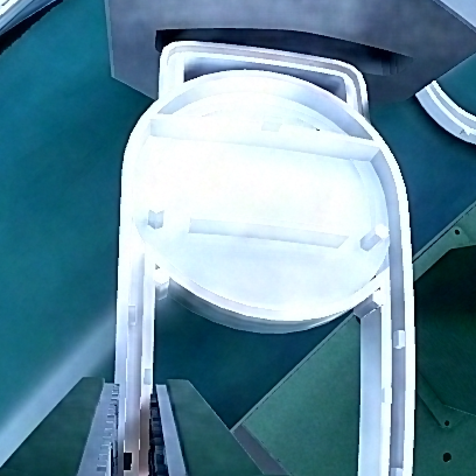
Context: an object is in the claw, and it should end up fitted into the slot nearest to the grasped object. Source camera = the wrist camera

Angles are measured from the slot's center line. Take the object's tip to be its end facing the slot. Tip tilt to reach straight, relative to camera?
14° toward the camera.
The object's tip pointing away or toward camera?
away
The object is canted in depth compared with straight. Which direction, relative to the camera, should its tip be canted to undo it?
Toward the camera
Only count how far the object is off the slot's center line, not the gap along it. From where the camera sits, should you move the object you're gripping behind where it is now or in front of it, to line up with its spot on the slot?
Behind
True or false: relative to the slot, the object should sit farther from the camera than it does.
True
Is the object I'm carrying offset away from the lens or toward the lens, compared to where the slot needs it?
It's offset toward the lens.
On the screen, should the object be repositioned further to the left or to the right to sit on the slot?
It should be repositioned further to the right.
